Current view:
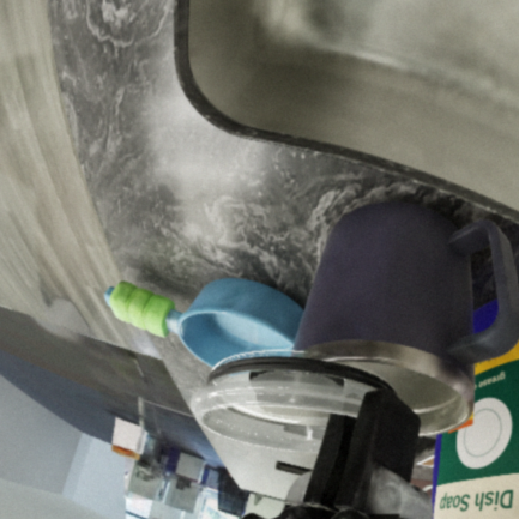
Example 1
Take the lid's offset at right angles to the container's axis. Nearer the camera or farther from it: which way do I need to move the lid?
Farther from it.

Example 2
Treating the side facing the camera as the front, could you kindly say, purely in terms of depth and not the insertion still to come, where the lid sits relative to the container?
In front of it

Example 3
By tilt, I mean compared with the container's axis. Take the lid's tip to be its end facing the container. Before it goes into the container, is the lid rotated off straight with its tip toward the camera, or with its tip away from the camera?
It's rotated with its tip toward the camera.

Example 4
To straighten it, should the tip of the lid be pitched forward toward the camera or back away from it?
The tip should be pitched back away from the camera.

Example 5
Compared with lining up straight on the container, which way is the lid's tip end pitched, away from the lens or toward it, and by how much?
Toward the lens, 4°

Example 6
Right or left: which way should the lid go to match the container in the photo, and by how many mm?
Right, 33.7 mm

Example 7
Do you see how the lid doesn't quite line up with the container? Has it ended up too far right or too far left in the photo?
It's ended up too far left.

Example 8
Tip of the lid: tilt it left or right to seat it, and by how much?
Right by 8°
